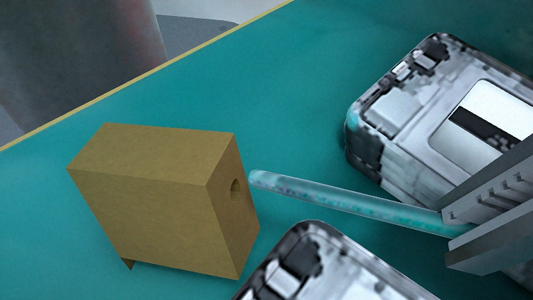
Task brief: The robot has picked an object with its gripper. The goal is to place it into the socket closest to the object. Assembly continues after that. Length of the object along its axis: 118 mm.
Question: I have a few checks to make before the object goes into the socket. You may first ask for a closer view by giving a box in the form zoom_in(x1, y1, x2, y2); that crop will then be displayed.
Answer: zoom_in(200, 100, 360, 260)
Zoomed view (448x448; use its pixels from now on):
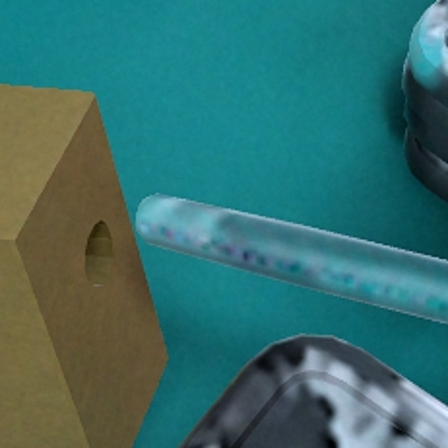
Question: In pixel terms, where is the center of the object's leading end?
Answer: (143, 217)
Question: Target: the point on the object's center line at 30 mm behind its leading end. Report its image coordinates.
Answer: (405, 282)
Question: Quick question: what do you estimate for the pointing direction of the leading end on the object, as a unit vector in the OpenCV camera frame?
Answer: [-0.93, -0.21, 0.31]
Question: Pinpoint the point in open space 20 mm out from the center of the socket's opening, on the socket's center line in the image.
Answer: (259, 274)
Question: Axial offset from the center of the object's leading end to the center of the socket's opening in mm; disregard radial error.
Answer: 8.3 mm
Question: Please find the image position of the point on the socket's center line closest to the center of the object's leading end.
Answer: (164, 262)
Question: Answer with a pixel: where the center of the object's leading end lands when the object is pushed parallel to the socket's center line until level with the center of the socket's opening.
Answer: (76, 209)
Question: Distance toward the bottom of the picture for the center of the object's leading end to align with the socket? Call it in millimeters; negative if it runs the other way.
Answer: +4.8
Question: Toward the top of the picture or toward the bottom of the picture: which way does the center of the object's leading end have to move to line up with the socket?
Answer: down
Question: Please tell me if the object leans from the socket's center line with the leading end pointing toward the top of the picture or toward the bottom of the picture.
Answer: up
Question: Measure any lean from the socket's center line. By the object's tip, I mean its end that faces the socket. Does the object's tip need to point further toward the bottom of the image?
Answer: Yes
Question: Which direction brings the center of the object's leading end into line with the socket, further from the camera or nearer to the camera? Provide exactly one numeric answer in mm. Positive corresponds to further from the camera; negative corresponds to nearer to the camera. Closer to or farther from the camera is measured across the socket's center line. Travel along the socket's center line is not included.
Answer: +8.4
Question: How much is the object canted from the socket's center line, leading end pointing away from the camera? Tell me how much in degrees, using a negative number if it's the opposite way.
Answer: -2.7
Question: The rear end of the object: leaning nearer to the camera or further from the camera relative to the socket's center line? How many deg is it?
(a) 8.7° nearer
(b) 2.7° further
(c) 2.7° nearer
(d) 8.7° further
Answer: b
